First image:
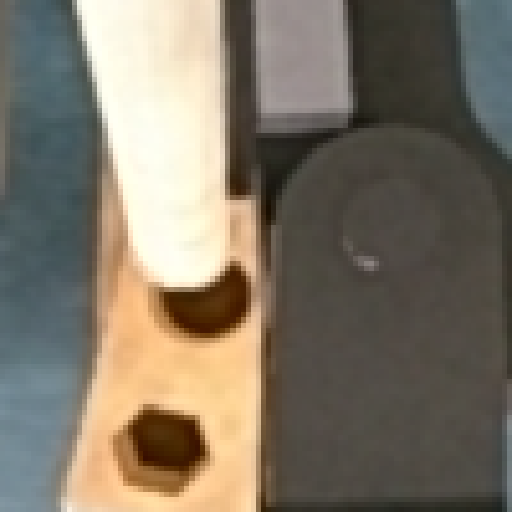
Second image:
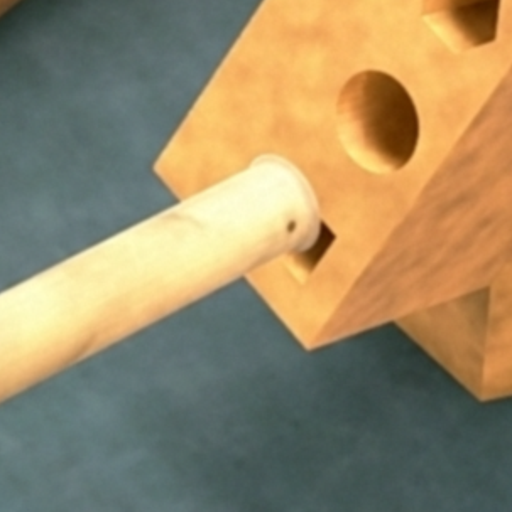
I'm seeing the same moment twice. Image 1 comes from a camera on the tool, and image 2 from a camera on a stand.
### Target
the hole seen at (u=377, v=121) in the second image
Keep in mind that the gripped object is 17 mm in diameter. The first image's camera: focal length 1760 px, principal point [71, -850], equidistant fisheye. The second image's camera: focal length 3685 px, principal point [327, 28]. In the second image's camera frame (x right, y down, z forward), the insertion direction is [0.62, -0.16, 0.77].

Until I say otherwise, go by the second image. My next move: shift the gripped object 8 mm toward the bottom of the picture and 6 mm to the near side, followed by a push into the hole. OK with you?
No. That move goes the wrong way. Tilt the gripped object's back end 8 degrees toward the top of the picture and 10 degrees to the near side, pivoting on its leading end. Shift the gripped object 8 mm toward the top of the picture and 6 mm to the near side. Then guide it straight in.
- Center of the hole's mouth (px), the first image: [199, 296]
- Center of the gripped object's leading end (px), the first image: [182, 237]
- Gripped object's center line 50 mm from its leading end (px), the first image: [172, 152]
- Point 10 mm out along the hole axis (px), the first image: [197, 297]
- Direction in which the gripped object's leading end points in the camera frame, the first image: [0.08, 0.75, 0.65]
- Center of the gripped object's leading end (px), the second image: [283, 202]
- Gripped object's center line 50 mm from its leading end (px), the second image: [56, 318]
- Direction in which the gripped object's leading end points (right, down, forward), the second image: [0.70, -0.33, 0.64]
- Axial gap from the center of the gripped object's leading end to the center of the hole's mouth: 22 mm
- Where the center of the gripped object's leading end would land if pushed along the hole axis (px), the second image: [364, 178]
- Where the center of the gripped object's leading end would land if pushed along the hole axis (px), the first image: [189, 238]

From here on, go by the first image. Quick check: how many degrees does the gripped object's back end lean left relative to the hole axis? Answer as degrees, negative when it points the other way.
-1
